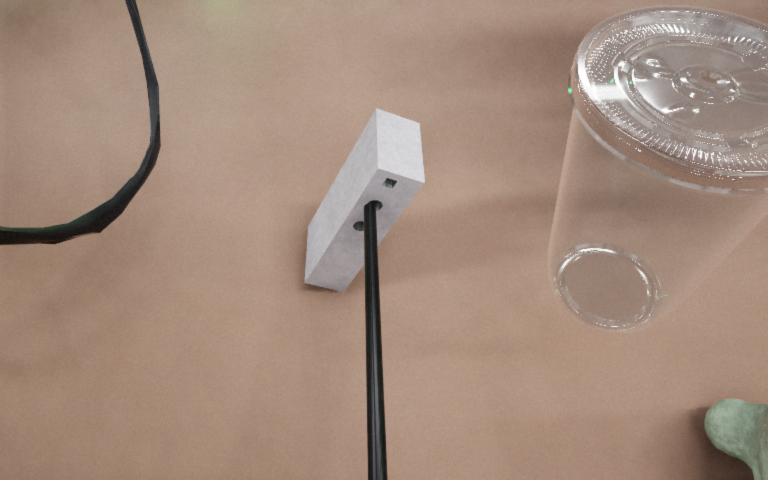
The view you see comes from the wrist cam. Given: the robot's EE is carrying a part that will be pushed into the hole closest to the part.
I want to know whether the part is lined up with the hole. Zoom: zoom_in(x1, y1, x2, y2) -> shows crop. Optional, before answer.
zoom_in(310, 170, 420, 280)
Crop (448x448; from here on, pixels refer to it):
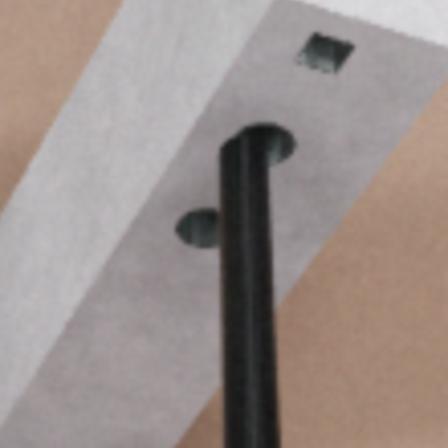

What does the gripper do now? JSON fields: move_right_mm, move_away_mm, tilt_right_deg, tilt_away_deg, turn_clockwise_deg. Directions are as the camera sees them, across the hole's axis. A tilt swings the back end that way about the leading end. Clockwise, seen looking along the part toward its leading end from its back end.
{"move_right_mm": 2.4, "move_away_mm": 2.0, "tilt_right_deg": -1, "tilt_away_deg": 13, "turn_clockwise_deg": 0}

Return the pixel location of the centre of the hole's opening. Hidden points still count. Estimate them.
x=263, y=144

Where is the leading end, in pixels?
x=243, y=155

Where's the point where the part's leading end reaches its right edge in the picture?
x=268, y=155

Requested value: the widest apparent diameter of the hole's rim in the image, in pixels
59

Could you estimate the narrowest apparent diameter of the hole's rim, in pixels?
39

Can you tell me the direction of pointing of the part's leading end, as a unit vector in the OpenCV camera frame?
[-0.04, -0.62, 0.78]

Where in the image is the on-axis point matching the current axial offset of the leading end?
x=264, y=167

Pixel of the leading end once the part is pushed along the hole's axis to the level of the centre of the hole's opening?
x=242, y=133
